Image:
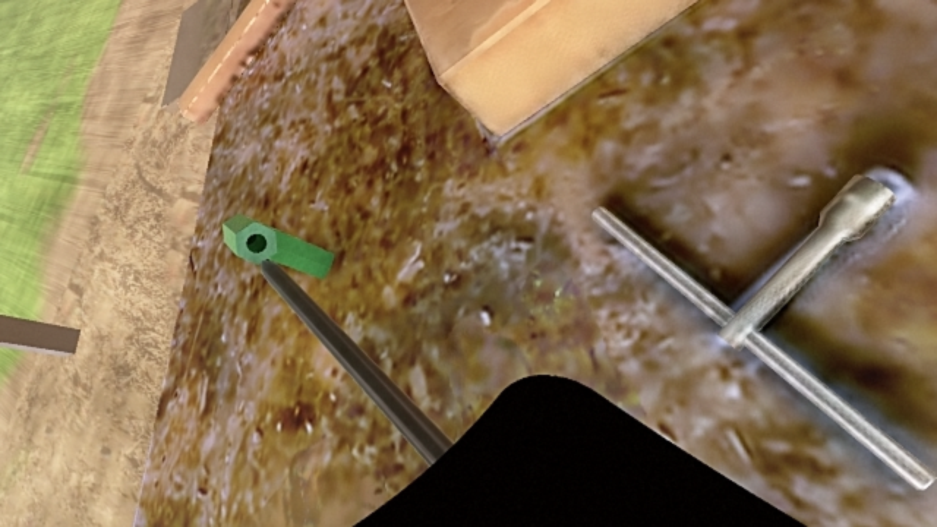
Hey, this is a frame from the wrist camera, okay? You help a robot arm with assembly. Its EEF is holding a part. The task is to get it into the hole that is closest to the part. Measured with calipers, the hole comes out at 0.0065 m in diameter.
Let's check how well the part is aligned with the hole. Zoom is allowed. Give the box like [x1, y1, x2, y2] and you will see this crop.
[180, 180, 330, 330]
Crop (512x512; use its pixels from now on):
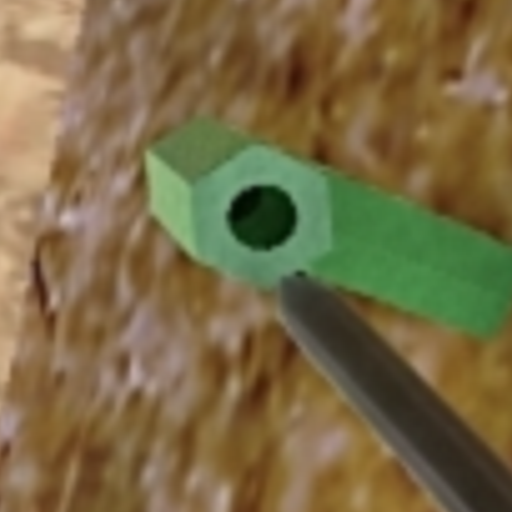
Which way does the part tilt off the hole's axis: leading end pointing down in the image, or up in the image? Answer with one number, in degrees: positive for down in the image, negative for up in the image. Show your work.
Leading end at x=283, y=280
30 mm back along its center line: x=391, y=397
If it were straight, that would be at x=339, y=329
The difference has a component of 74.5 px down in the image
At about 12.25 px/mm, that's 74.5 / 12.25 = 6.1 mm
Its tail end leans asin(6.1 / 30) = 12° that way, so its leading end points up in the image
Final answer: -12
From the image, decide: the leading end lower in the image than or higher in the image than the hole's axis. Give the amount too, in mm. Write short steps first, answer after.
Leading end at x=283, y=280, hole at x=262, y=217
Gap along the axis ≈ 7.1 mm
Pushed straight in, it lands at x=271, y=270
Its miss has a component of 53.5 px down in the image
Scale that way ≈ 10.38 px/mm
Offset = 53.5 / 10.38 = 5.2 mm
Final answer: lower, 5.2 mm
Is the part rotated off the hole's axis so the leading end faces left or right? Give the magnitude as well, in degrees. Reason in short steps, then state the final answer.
Leading end at x=283, y=280
30 mm back along its center line: x=391, y=397
If it were straight, that would be at x=339, y=329
The difference has a component of 50.4 px right
At about 12.88 px/mm, that's 50.4 / 12.88 = 3.9 mm
Its tail end leans asin(3.9 / 30) = 7° that way, so its leading end points left
Final answer: left, 7°
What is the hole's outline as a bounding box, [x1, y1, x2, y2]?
[227, 184, 297, 250]
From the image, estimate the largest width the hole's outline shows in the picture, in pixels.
71 px
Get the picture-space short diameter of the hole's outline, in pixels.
66 px
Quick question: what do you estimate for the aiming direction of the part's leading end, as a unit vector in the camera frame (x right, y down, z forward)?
[-0.57, -0.32, 0.76]
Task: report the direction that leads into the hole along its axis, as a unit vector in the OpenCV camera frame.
[-0.46, -0.13, 0.88]
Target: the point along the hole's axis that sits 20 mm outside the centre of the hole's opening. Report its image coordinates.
x=295, y=240
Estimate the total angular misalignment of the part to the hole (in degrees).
14°
